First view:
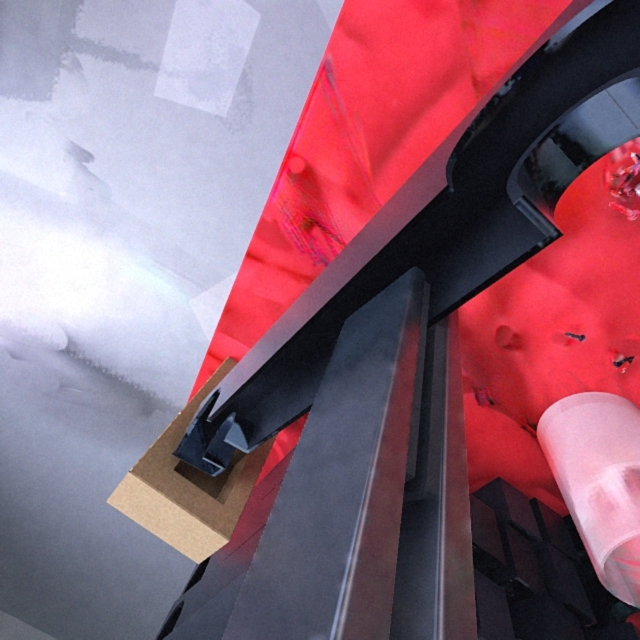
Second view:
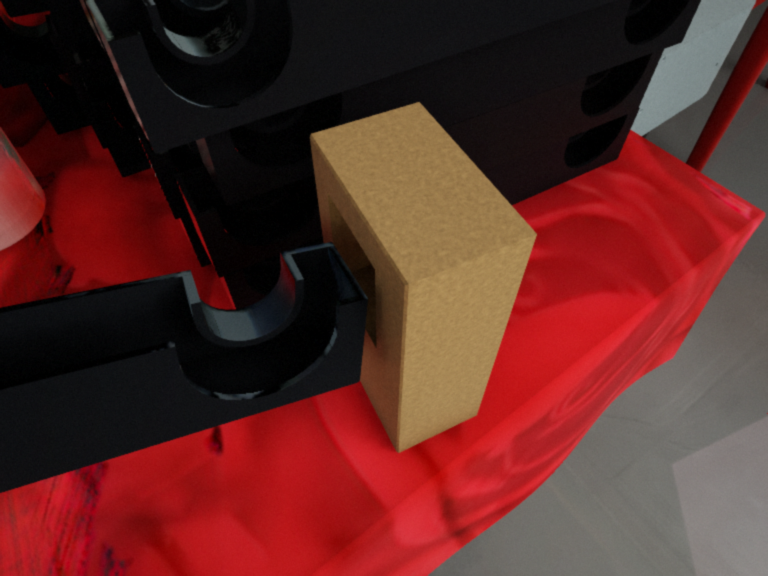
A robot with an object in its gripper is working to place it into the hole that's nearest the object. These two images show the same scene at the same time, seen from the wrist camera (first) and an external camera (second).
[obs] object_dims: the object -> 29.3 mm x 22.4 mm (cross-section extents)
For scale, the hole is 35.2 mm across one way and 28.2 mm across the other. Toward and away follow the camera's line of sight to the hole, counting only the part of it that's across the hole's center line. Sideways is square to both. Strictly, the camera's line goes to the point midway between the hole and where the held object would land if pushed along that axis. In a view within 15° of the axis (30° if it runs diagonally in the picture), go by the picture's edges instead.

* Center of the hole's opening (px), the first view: (217, 457)
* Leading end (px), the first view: (207, 437)
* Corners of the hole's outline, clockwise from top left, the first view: (211, 417), (253, 447), (223, 505), (173, 469)
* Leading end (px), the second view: (346, 313)
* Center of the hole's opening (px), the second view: (353, 274)
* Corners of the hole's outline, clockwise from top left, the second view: (327, 192), (375, 269), (376, 349), (336, 277)
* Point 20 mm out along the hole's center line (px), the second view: (282, 300)
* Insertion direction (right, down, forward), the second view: [0.90, -0.35, 0.26]
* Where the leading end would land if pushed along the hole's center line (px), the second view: (369, 303)
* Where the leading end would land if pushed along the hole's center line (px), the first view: (201, 444)
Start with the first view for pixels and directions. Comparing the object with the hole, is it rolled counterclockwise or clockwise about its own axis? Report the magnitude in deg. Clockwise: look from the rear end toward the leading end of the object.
Counterclockwise, 8°
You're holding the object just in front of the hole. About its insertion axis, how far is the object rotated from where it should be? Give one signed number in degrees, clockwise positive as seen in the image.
-8°
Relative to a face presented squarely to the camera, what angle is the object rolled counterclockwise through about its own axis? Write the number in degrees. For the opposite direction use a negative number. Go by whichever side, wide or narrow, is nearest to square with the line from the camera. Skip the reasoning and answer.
21
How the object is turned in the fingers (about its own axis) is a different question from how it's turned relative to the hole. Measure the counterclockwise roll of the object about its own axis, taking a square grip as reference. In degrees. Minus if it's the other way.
-1
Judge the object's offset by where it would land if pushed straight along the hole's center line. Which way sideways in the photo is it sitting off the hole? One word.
left
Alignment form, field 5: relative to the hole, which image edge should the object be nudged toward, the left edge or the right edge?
Right edge
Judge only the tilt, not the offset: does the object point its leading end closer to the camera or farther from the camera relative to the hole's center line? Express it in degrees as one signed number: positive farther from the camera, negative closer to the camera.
9
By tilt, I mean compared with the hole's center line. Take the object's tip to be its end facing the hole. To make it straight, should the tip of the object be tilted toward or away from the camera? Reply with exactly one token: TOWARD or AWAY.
TOWARD
